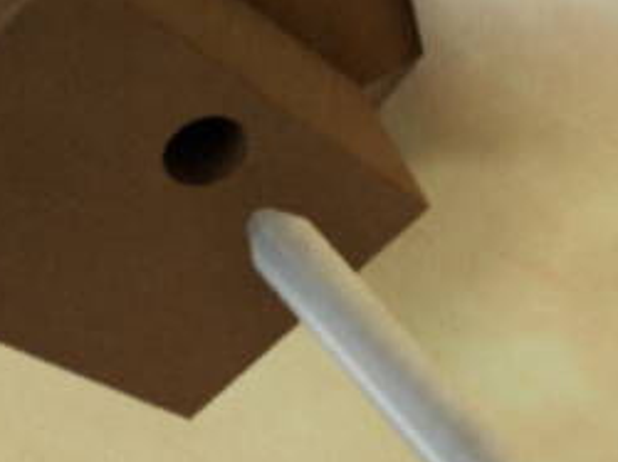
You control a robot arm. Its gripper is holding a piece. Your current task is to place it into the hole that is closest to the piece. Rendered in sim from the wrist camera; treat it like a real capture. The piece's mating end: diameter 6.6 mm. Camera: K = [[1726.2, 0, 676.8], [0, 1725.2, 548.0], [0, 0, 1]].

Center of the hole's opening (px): (206, 151)
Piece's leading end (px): (262, 221)
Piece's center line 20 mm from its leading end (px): (375, 356)
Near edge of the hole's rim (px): (190, 121)
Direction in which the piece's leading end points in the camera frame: [-0.60, -0.67, 0.44]
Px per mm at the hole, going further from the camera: 7.5

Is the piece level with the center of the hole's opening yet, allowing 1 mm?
No
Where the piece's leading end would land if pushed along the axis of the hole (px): (208, 115)

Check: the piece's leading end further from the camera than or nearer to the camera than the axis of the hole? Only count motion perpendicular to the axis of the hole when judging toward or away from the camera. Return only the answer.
Nearer

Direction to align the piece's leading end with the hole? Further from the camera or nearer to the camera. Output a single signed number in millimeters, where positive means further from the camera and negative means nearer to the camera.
+4.2

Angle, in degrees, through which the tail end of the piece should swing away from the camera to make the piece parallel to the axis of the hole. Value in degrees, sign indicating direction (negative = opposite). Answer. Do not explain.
+2

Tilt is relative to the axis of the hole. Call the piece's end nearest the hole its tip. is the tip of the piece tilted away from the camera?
yes
